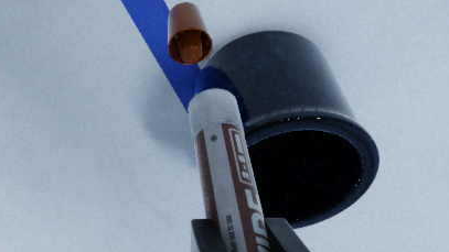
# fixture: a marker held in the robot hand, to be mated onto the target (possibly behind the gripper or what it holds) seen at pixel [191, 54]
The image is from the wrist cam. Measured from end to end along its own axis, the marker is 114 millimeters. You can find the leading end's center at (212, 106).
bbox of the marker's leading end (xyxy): [188, 88, 236, 123]
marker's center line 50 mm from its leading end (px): (234, 220)
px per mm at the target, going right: 2.5
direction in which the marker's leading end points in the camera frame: [-0.06, -0.74, 0.67]
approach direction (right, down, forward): [-0.05, -0.71, 0.70]
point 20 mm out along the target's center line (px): (197, 86)
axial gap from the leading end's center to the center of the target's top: 33.3 mm
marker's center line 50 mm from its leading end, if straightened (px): (234, 216)
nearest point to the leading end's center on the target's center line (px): (201, 109)
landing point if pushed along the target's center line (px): (201, 51)

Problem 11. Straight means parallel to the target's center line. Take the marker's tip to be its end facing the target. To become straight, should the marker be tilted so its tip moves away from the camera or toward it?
It should be tilted so its tip moves away from the camera.

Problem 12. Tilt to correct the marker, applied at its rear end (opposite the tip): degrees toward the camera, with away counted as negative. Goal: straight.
2°
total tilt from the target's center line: 2 deg
